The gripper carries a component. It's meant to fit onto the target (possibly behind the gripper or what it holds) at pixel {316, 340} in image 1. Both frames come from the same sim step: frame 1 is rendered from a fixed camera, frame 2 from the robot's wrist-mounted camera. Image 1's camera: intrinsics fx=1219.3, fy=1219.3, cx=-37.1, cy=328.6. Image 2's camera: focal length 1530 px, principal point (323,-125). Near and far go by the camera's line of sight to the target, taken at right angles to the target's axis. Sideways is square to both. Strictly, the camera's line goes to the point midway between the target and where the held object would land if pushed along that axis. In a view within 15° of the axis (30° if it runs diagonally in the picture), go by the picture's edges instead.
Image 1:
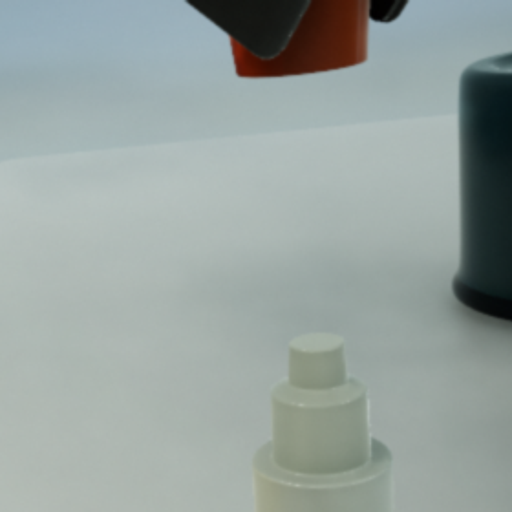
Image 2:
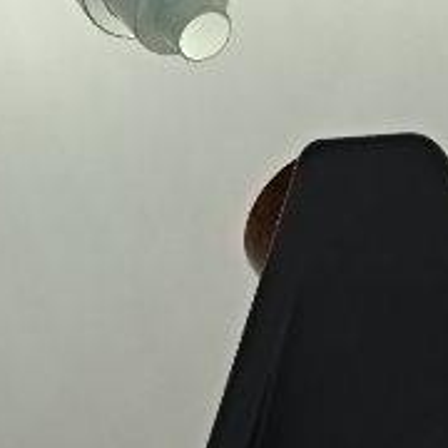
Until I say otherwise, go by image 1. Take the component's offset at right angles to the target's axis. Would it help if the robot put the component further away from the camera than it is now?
No
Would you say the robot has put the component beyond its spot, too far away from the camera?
Yes
